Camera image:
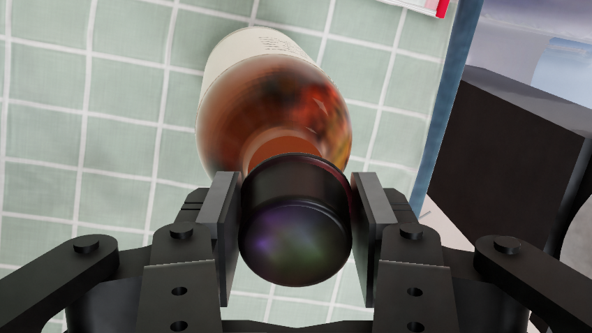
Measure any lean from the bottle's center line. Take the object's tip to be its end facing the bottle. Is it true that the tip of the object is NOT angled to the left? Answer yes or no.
yes

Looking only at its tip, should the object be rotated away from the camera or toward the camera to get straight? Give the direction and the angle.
Away from the camera, 8°

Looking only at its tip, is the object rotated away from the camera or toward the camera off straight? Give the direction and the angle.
Toward the camera, 8°

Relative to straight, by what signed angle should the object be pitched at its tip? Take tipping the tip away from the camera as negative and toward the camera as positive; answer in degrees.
-8°
